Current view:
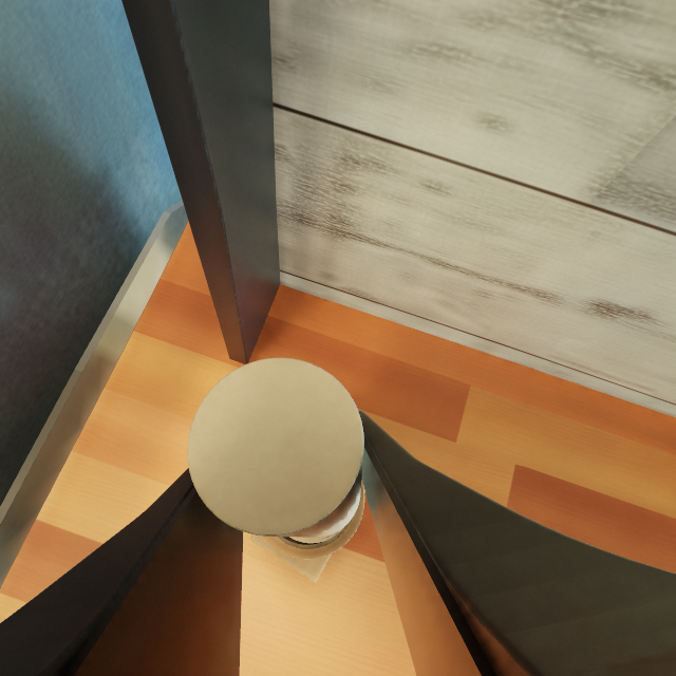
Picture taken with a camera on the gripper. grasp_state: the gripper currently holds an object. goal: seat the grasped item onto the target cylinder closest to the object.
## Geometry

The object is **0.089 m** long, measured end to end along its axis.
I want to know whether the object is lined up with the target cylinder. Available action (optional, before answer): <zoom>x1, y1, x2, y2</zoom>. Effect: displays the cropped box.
<zoom>250, 380, 490, 620</zoom>
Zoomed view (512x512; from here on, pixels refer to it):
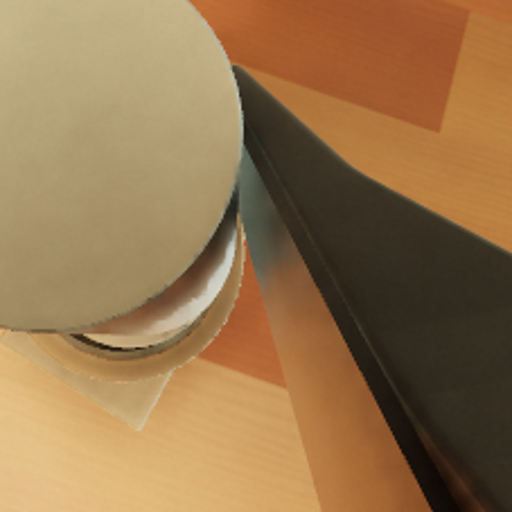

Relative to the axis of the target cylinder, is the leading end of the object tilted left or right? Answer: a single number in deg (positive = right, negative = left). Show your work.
Leading end at (142, 234)
50 mm back along its center line: (108, 194)
If it were straight, that would be at (161, 222)
The difference has a component of 54.1 px left
At about 9.15 px/mm, that's 54.1 / 9.15 = 5.9 mm
Its rear end leans asin(5.9 / 50) = 7° that way, so its leading end points right
Answer: 7

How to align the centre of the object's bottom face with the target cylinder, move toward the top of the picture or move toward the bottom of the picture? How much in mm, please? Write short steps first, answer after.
Leading end at (142, 234), target cylinder at (131, 248)
Gap along the axis ≈ 3.5 mm
Pushed straight on, it lands at (141, 235)
Its miss has a component of 13.2 px toward the top of the picture
Scale that way ≈ 6.71 px/mm
Offset = 13.2 / 6.71 = 2.0 mm
Answer: 2.0 mm down

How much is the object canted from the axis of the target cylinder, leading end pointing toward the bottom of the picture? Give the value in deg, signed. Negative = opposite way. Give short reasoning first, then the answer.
Leading end at (142, 234)
50 mm back along its center line: (108, 194)
If it were straight, that would be at (161, 222)
The difference has a component of 28.3 px toward the top of the picture
At about 9.49 px/mm, that's 28.3 / 9.49 = 3.0 mm
Its rear end leans asin(3.0 / 50) = 3° that way, so its leading end points toward the bottom of the picture
Answer: 3

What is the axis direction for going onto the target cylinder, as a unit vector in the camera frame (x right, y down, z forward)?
[-0.08, 0.32, 0.95]

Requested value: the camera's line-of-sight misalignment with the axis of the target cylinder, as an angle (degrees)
2

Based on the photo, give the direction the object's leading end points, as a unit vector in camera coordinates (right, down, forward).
[0.04, 0.37, 0.93]

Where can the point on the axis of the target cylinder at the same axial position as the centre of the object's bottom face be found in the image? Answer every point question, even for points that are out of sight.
(132, 248)
